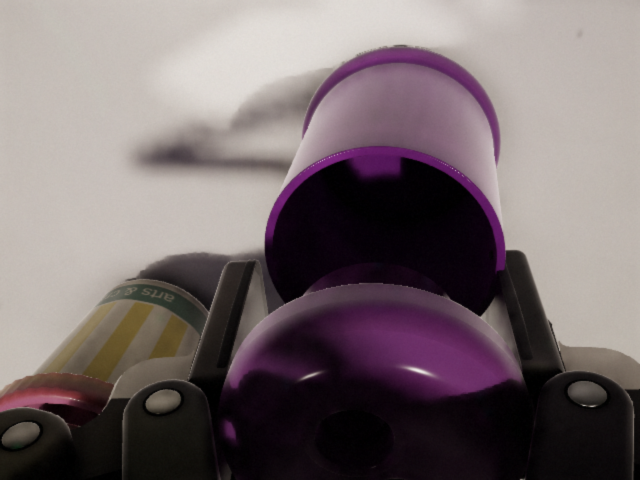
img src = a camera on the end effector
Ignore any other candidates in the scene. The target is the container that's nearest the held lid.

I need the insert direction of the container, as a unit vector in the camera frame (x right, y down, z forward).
[0.15, -0.50, 0.85]
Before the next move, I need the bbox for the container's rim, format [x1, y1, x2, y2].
[273, 157, 494, 346]
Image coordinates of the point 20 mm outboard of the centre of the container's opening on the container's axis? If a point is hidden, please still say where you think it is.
(371, 325)
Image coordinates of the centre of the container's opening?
(382, 258)
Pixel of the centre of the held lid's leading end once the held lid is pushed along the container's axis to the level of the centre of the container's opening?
(379, 304)
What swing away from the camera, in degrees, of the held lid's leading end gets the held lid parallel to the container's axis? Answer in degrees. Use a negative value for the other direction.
0.6
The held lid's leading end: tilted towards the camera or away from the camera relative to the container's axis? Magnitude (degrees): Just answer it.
0.6 degrees towards
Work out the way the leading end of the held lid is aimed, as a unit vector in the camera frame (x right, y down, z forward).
[0.08, -0.52, 0.85]
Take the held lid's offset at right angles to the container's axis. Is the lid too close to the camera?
No.
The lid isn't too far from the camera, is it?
Yes, it is.
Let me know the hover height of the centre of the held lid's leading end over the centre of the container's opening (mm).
8.8
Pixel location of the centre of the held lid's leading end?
(375, 332)
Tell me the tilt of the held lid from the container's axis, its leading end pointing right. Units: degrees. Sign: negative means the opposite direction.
-4.3
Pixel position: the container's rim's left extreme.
(272, 241)
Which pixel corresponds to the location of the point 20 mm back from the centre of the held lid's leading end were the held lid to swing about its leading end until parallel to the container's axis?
(363, 412)
